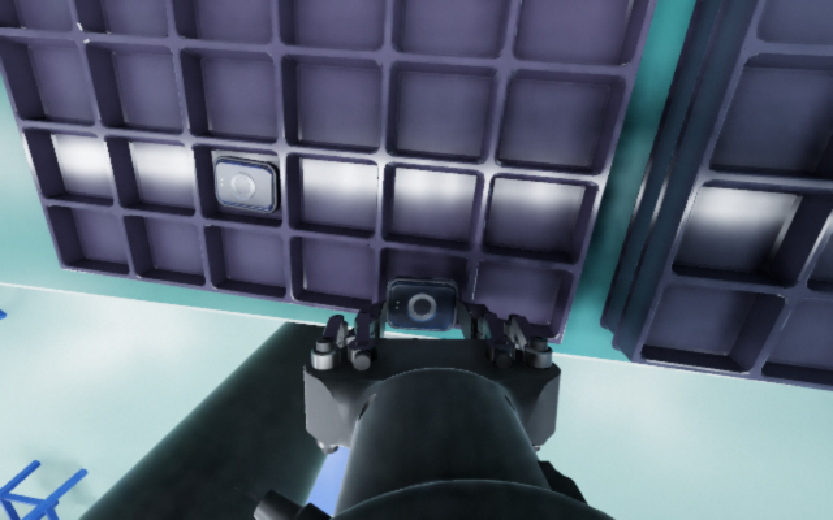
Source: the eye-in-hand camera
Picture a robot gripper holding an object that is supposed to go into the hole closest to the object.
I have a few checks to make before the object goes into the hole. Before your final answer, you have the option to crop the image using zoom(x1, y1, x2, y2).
zoom(340, 230, 500, 390)
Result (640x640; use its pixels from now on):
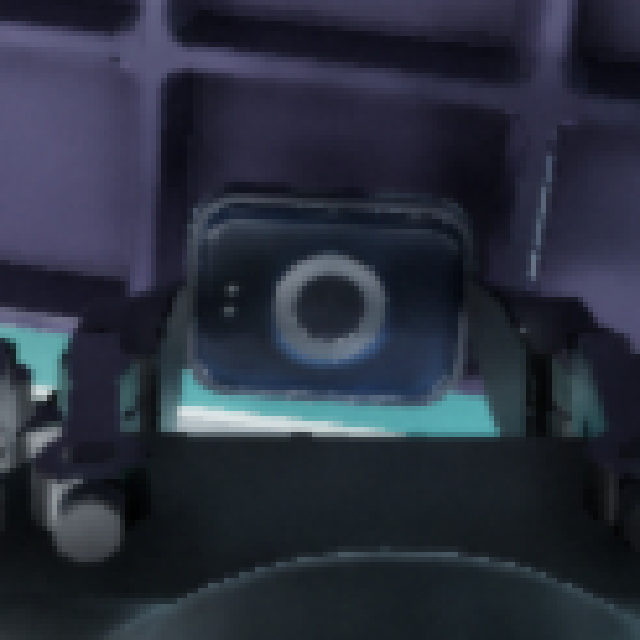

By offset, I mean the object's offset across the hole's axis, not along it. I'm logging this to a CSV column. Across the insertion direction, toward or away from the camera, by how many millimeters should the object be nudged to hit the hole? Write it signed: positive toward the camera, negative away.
7

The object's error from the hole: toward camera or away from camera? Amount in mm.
Away from camera, 7 mm.

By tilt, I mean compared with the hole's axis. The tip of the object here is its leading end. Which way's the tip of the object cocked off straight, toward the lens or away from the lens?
Away

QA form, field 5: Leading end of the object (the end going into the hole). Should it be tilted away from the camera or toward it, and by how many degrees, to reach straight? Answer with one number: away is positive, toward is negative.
-8.5°

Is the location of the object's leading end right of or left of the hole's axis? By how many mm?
3 mm right

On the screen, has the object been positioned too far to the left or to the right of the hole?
It has been positioned too far to the right.

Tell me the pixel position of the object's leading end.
(327, 287)

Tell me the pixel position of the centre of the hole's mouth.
(329, 228)

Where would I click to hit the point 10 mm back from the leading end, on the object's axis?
(329, 306)

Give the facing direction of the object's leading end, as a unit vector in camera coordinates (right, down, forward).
[-0.02, -0.22, 0.98]

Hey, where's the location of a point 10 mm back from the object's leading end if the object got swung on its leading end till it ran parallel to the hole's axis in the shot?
(320, 312)

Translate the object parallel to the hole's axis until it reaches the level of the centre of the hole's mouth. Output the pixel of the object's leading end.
(333, 264)
